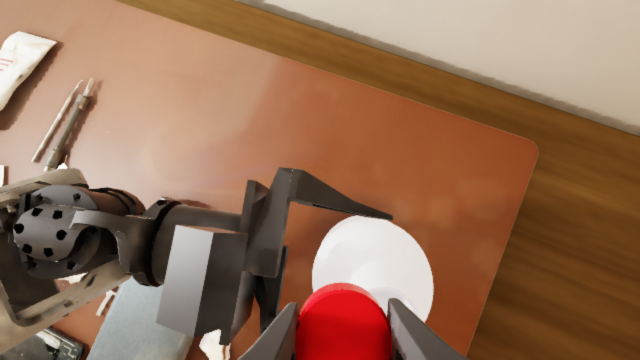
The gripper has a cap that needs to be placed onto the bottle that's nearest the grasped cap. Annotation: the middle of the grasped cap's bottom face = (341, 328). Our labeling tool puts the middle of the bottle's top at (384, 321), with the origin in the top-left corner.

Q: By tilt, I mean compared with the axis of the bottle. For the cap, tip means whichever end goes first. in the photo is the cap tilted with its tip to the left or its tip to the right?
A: left

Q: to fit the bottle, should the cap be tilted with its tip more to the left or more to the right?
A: right

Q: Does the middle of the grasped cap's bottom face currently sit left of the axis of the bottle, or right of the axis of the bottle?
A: Left

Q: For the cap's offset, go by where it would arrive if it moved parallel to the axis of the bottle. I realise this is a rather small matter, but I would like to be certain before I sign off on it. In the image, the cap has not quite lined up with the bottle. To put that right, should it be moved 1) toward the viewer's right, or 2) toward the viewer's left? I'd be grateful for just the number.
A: 1

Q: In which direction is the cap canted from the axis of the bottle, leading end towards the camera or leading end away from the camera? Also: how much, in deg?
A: 2 degrees away

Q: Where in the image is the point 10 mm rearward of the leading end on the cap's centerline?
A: (342, 337)

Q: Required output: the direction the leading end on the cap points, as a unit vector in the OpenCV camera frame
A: [0.03, 0.17, 0.98]

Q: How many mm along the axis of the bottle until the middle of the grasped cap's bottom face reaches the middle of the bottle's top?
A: 6.0 mm

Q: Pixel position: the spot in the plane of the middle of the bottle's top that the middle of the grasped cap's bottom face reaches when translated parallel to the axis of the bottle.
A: (342, 323)
